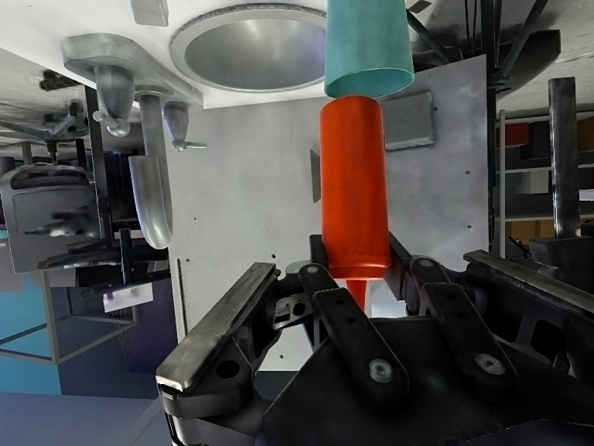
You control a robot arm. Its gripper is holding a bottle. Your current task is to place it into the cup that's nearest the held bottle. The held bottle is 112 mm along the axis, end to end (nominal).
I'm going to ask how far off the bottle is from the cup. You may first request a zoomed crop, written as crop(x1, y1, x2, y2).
crop(180, 10, 530, 360)
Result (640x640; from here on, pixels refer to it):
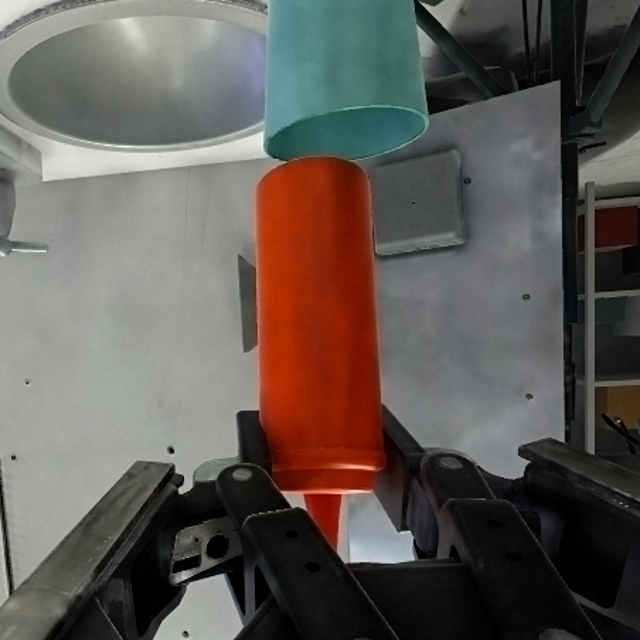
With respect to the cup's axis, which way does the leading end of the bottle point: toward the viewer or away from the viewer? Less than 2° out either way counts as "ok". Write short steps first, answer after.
If it were straight, the bottle would be seen about 76° from end-on
It's seen about 58° from end-on
Its rear end leans 76 - 58 = 18° toward the viewer, so its leading end points away from the viewer
Final answer: away
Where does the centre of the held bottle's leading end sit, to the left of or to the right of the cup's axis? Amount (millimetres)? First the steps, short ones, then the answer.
Leading end at (311, 188), cup at (343, 139)
Gap along the axis ≈ 13.3 mm
Pushed straight in, it lands at (308, 144)
Its miss has a component of 35.1 px to the left
Scale that way ≈ 3.36 px/mm
Offset = 35.1 / 3.36 = 10.4 mm
Final answer: left, 10.4 mm
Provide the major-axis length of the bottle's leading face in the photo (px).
115 px
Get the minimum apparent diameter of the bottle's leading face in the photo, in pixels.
63 px
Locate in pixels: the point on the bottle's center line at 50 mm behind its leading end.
(316, 343)
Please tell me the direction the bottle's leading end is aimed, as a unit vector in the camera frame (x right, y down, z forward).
[0.00, -0.98, 0.21]
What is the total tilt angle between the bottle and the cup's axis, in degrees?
18°
